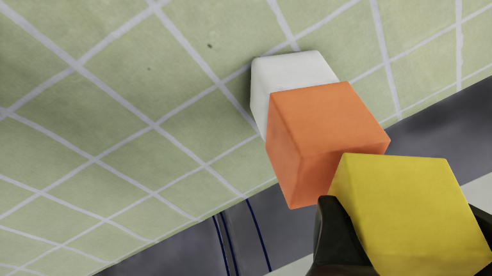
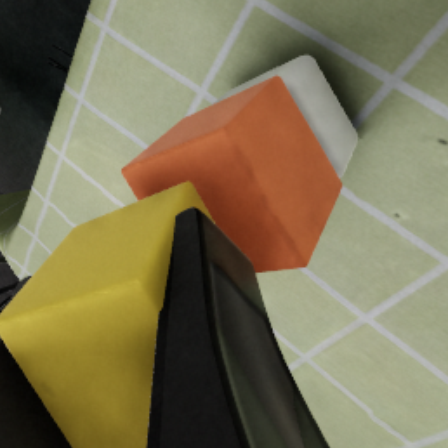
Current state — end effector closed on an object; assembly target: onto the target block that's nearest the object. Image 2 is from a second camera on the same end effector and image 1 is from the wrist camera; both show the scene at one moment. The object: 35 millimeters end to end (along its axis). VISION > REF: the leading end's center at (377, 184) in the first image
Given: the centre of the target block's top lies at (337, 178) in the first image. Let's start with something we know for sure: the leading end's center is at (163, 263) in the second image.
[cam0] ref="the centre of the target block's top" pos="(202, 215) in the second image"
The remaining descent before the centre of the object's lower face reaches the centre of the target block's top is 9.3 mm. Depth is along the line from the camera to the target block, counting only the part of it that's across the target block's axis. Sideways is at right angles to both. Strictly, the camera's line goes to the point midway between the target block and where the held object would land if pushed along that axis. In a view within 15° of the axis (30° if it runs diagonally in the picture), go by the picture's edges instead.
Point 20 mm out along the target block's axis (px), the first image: (361, 223)
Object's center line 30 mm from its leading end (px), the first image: (401, 265)
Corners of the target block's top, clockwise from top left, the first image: (301, 157), (393, 139), (365, 194), (289, 211)
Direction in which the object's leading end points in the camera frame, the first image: [0.03, -0.72, 0.69]
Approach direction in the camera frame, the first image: [-0.25, -0.72, 0.65]
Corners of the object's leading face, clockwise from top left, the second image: (73, 225), (191, 178), (264, 305), (139, 334)
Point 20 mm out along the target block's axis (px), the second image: (159, 268)
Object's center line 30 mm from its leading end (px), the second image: (118, 362)
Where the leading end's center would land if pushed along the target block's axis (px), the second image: (181, 240)
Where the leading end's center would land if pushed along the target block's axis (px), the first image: (365, 164)
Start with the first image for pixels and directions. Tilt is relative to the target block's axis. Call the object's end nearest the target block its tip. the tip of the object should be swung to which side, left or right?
left
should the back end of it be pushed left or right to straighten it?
right
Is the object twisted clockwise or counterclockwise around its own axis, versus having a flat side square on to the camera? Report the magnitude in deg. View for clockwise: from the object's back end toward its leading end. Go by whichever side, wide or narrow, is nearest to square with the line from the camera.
Clockwise, 27°
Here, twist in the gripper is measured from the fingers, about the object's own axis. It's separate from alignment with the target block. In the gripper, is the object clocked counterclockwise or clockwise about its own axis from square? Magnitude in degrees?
Clockwise, 3°
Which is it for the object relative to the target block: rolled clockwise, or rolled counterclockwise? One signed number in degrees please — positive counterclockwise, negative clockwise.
-2
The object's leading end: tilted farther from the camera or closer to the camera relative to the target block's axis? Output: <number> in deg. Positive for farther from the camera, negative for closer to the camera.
+10
